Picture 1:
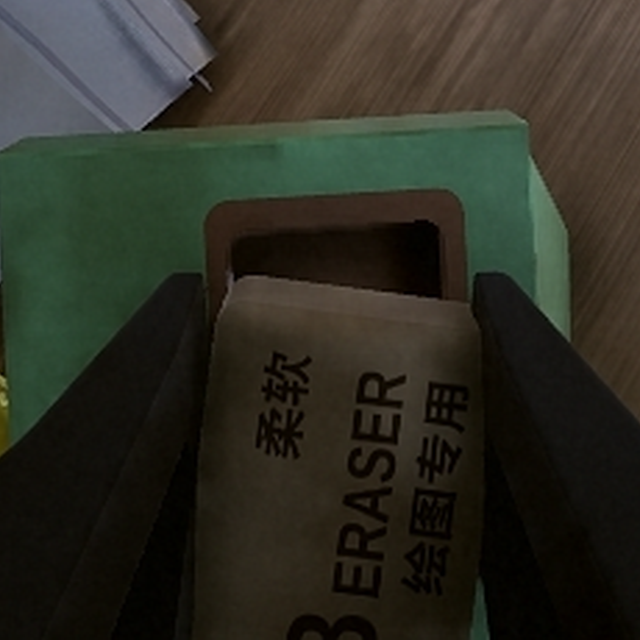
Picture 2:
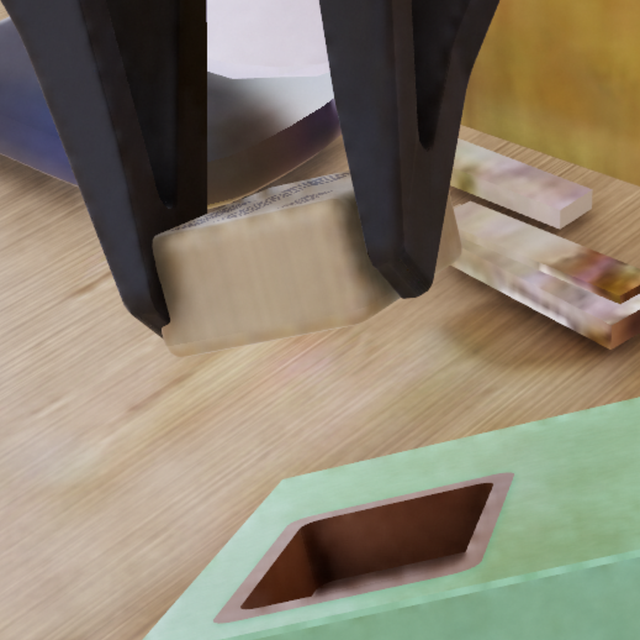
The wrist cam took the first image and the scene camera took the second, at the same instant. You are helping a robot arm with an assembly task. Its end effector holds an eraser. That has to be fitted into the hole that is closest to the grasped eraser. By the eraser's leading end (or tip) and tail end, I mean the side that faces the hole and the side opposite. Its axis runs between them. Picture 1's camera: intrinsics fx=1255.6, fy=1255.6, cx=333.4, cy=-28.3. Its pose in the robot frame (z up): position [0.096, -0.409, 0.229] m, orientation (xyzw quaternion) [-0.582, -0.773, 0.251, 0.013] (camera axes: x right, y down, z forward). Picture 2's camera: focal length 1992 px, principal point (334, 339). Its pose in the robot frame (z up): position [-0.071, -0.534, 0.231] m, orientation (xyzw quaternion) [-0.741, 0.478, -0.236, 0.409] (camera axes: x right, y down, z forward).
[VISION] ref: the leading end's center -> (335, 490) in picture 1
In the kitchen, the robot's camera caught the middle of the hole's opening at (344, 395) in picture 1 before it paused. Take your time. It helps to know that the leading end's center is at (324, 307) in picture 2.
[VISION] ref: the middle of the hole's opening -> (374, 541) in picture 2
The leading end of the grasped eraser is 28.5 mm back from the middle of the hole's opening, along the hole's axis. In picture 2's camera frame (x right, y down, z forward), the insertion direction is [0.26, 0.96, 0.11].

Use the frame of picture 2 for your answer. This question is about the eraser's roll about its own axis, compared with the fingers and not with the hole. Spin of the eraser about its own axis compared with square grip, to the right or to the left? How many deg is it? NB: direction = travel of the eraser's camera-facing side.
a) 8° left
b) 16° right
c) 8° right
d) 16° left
a

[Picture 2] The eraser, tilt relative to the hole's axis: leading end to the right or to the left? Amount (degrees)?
left, 1°

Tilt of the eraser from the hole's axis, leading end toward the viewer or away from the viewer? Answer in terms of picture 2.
away

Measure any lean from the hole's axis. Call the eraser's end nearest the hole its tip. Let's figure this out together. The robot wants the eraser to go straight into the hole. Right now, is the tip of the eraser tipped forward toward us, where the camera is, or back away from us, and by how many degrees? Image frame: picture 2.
Back away from us, 2 degrees.

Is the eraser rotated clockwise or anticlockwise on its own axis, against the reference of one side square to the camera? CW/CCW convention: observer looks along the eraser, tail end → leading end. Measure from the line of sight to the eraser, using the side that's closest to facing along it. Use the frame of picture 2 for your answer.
clockwise

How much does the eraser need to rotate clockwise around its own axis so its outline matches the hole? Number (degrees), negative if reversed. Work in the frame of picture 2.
-10

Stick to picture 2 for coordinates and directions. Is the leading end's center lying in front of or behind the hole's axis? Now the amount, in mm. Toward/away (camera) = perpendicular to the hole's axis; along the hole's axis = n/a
in front, 0.9 mm

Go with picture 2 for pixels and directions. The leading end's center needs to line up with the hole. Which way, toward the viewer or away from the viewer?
away
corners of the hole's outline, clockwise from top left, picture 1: (224, 232), (444, 219), (462, 557), (243, 572)
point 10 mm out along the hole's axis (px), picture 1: (346, 425)
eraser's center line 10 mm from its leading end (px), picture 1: (334, 534)
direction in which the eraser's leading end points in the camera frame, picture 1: [0.01, 0.04, 1.00]
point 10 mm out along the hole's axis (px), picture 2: (353, 461)
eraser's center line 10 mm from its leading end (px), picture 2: (304, 224)
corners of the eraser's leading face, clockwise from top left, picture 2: (162, 363), (288, 293), (469, 257), (368, 325)
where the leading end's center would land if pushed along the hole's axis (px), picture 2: (387, 540)
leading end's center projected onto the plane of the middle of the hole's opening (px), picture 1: (329, 391)
